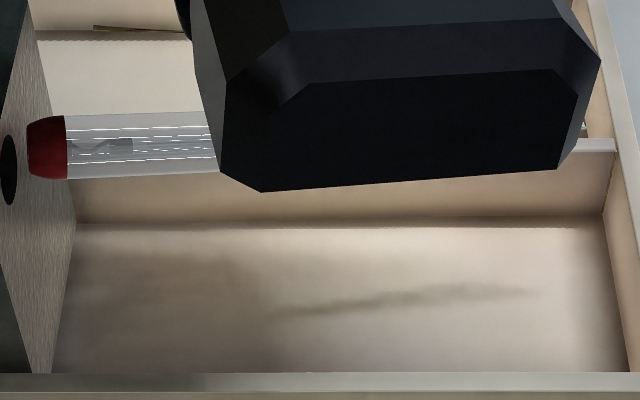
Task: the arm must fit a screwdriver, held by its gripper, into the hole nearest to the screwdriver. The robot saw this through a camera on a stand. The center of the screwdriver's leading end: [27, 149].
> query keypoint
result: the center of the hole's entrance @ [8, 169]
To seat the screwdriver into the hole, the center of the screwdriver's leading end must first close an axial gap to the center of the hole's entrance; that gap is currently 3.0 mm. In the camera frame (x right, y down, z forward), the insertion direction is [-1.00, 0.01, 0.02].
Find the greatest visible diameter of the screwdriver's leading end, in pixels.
53

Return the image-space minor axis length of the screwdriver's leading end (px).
2

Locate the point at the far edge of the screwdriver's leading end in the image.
[26, 149]

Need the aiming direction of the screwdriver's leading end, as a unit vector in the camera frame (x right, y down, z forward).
[-0.97, 0.05, -0.24]

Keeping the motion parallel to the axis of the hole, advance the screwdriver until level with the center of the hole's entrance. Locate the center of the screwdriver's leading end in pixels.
[14, 149]

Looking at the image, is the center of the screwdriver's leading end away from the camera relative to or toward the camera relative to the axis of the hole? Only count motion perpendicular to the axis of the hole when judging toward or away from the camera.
Away

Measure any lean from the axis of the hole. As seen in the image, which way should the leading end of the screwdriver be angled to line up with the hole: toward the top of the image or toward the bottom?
top

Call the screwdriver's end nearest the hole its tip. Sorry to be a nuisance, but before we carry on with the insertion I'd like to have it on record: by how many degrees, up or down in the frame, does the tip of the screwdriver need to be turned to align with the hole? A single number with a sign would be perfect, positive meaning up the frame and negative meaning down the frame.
+2°

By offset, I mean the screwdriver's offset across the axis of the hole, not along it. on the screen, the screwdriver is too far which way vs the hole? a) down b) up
b

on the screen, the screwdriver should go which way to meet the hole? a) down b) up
a

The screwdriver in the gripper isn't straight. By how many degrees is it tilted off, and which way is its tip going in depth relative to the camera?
15°, tip toward the camera

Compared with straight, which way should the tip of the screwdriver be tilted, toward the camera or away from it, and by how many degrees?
Away from the camera, 15°
